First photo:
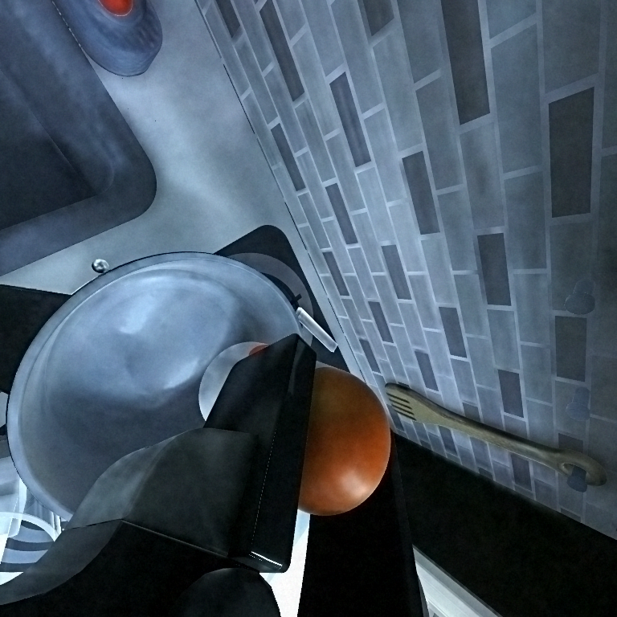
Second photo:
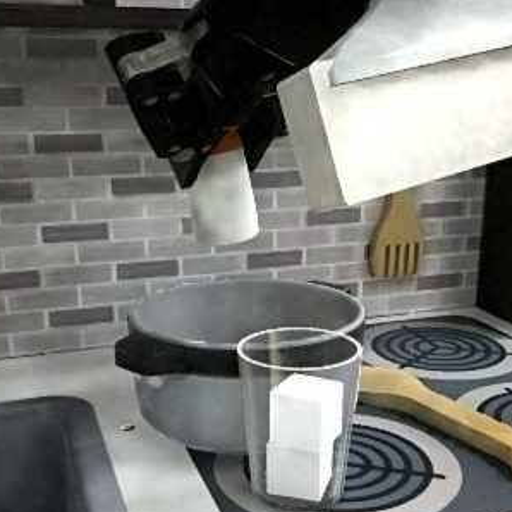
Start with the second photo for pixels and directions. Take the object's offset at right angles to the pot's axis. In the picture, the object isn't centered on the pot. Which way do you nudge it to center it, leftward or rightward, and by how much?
Rightward, 10 mm
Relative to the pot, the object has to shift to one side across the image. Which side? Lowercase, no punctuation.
right
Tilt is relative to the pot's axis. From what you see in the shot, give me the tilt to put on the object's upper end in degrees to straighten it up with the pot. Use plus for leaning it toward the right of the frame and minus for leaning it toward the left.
7°
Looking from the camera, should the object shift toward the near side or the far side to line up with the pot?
Near side
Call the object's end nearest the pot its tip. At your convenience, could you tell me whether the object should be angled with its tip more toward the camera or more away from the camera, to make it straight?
Toward
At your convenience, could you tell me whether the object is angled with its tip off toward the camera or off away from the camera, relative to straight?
Away
